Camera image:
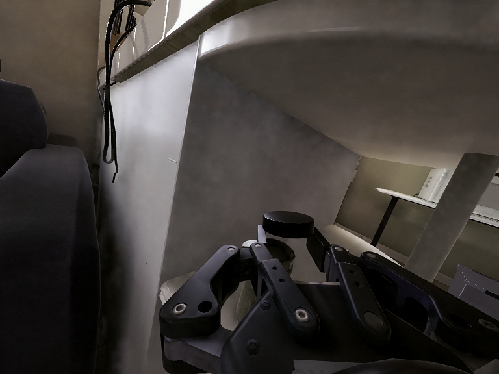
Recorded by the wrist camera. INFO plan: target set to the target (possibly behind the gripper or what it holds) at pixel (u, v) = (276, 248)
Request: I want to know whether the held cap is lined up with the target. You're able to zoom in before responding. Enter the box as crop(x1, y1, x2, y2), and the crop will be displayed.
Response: crop(220, 200, 340, 320)
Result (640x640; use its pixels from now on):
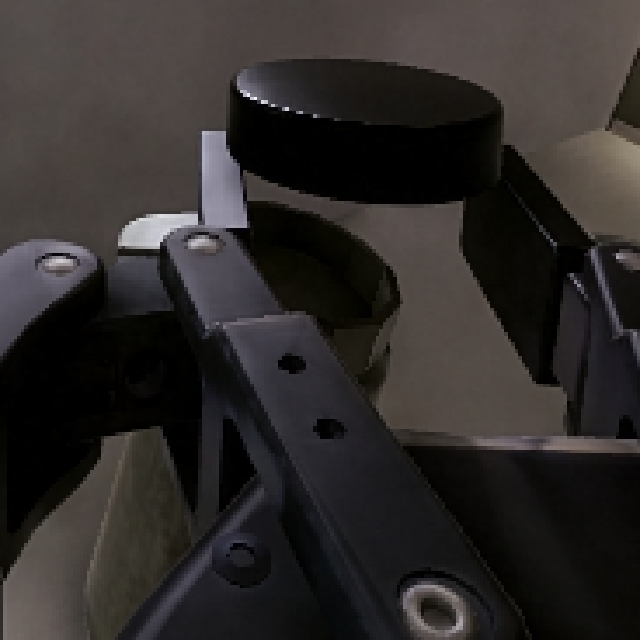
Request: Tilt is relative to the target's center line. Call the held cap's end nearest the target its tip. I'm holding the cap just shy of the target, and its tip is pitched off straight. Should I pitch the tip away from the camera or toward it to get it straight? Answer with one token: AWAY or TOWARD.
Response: AWAY
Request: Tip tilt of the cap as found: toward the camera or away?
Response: As found, the tip is tilted 4° toward the camera.
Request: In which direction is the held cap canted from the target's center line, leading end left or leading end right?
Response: Right
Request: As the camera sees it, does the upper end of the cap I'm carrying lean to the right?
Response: No
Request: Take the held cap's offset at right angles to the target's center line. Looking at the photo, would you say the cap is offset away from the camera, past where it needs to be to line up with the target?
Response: No
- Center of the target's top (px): (299, 258)
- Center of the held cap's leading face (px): (358, 155)
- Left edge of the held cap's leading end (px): (228, 138)
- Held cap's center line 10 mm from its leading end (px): (362, 98)
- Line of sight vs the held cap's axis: 72°
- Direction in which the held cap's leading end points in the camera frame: [-0.04, 1.00, 0.09]
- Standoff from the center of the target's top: 27.1 mm
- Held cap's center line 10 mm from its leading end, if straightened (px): (376, 102)
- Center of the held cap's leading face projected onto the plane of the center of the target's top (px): (313, 291)
